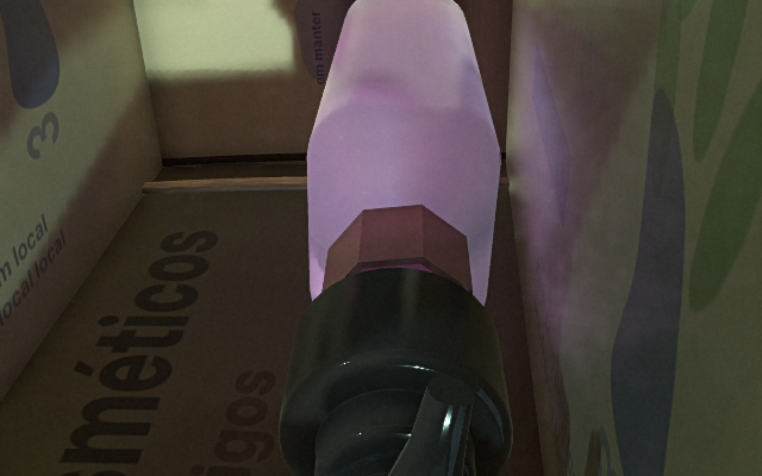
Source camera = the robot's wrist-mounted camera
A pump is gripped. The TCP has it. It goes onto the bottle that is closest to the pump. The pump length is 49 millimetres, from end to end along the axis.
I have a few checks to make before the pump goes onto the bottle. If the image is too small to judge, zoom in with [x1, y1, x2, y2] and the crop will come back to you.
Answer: [240, 106, 610, 476]
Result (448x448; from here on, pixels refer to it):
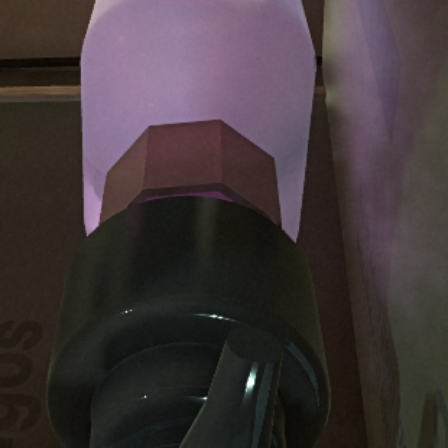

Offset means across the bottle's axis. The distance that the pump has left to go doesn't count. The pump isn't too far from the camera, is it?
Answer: No, it isn't.

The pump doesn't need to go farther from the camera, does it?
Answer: Yes, it does.

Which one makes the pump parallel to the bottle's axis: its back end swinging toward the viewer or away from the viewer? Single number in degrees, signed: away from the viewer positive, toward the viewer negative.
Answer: 0
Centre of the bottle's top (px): [192, 263]
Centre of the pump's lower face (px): [188, 300]
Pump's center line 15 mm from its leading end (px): [188, 373]
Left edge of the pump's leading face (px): [63, 299]
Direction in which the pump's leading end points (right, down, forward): [0.02, -0.51, 0.86]
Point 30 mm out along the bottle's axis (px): [190, 405]

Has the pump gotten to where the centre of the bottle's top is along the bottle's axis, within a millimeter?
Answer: No
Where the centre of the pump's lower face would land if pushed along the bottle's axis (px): [189, 254]
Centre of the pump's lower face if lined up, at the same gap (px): [191, 310]
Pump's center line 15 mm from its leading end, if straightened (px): [187, 373]
